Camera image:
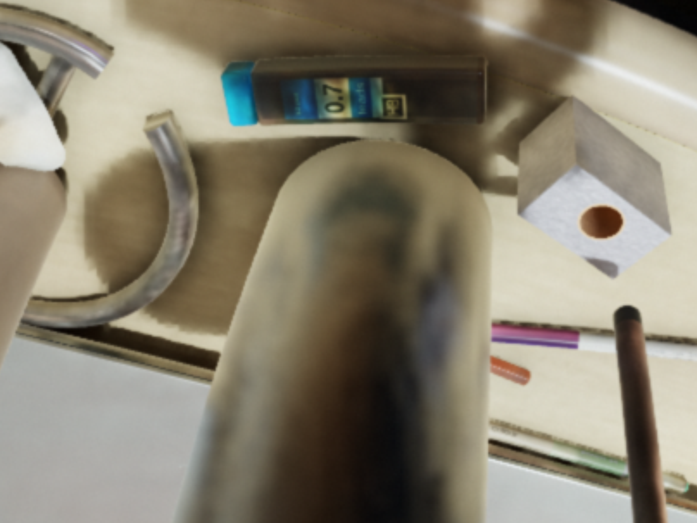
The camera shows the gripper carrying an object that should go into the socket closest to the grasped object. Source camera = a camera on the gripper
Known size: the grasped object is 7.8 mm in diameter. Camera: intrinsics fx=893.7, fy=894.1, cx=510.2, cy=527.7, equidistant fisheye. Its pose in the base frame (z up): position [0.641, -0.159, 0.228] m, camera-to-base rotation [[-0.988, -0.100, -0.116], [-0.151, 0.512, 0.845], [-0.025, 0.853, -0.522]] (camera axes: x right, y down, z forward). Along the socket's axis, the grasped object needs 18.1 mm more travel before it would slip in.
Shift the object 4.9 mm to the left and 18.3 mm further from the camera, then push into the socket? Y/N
No. That move goes the wrong way. Swing the object's rear end 4° further from the camera, pivoting on its leading end. Move the object 4.9 mm to the left and 18.3 mm nearer to the camera. Then guide it straight in.
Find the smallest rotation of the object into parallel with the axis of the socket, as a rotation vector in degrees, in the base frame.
[-4, 0, 0]
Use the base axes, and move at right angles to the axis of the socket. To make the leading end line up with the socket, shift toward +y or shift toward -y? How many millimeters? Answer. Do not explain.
-y, 16.1 mm
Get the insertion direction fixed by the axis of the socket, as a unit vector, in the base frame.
[0.00, 0.00, -1.00]
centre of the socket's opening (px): x=601, y=222
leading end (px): x=626, y=314
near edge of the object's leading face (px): x=625, y=303
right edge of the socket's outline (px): x=622, y=220
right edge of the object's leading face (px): x=640, y=313
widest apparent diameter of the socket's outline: 43 px
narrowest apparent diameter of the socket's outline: 33 px
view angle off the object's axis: 41°
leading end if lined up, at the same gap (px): x=604, y=265
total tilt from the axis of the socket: 5°
